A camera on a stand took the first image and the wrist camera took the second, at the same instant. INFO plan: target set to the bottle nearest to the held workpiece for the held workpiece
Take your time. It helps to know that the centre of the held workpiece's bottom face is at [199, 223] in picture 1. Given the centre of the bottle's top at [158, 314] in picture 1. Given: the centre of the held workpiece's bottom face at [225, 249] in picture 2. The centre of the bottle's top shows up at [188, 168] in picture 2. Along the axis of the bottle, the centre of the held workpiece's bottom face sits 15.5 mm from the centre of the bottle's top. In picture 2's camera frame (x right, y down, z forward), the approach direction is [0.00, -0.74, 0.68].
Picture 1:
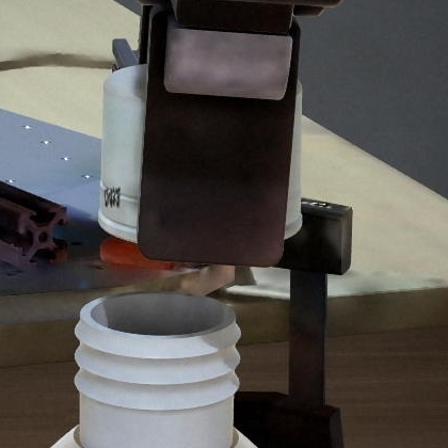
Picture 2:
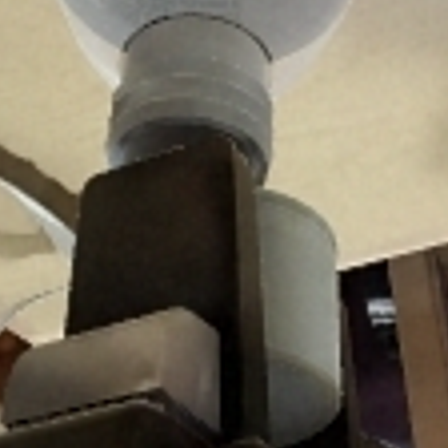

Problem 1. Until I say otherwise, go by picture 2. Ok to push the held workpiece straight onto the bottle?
No. Shift the held workpiece 0.0062 m left and 0.0018 m away from the camera. Then push it straight on.
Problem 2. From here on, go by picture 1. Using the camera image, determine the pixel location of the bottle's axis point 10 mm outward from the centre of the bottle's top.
[159, 254]
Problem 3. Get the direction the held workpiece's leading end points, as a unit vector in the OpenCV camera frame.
[-0.01, 0.96, 0.27]
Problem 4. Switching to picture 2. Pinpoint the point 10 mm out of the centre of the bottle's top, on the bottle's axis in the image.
[184, 222]
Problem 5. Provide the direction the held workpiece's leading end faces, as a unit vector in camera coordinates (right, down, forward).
[0.00, -0.73, 0.68]
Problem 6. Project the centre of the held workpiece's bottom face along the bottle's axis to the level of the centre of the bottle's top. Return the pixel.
[228, 163]
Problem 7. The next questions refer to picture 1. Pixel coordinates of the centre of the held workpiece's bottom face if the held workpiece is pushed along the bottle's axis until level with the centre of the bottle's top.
[197, 316]
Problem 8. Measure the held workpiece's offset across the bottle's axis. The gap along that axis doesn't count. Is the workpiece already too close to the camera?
Yes
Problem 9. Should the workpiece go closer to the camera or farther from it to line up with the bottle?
Farther
